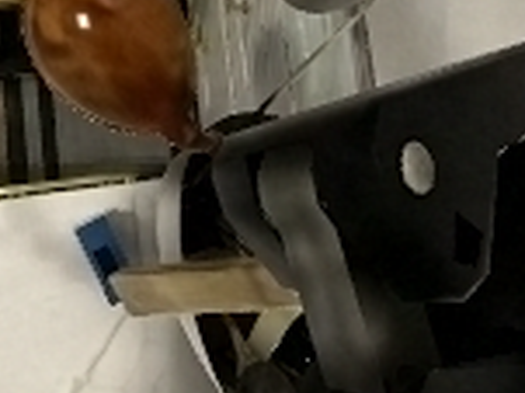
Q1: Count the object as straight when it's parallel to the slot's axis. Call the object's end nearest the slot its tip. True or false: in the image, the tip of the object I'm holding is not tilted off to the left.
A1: False
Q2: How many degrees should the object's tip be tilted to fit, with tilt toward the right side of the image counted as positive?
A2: 21°
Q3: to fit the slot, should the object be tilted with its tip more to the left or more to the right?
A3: right
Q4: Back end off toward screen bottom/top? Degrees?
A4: Toward screen top, 9°
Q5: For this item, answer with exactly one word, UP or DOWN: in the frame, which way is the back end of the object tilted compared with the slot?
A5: UP
